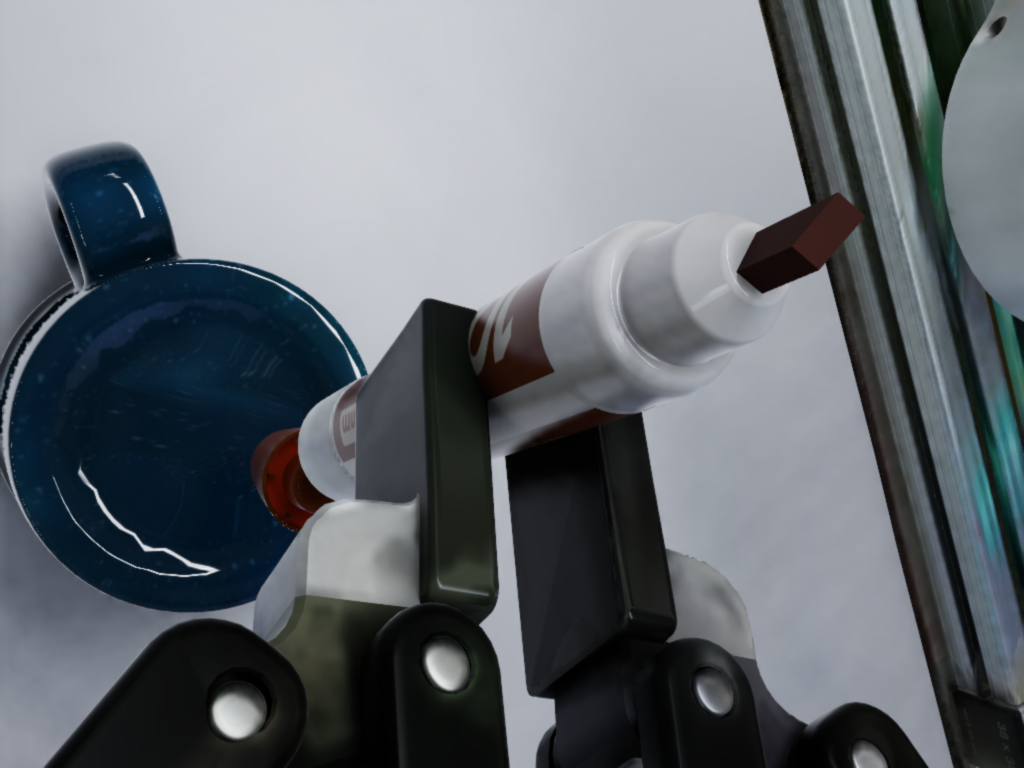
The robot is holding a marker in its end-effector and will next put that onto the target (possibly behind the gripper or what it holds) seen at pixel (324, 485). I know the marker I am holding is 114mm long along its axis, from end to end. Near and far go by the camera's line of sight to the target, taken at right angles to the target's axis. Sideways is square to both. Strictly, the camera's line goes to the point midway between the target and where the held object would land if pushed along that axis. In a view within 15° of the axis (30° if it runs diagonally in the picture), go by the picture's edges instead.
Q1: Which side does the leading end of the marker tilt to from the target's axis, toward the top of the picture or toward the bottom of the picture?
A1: Down
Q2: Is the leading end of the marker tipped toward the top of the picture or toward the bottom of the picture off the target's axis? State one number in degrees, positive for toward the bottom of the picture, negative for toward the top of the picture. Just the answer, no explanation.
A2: 14
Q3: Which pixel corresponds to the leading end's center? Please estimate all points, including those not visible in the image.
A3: [351, 448]
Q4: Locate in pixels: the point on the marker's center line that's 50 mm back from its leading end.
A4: [483, 388]
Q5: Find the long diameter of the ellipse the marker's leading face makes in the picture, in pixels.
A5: 112 px
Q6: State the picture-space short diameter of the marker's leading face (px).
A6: 105 px
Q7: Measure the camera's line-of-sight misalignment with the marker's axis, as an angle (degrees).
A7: 21°
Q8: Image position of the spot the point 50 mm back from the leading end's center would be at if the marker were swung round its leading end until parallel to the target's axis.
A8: [464, 486]
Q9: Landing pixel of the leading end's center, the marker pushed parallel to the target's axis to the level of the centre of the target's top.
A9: [334, 442]
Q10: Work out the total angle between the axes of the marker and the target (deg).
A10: 14°
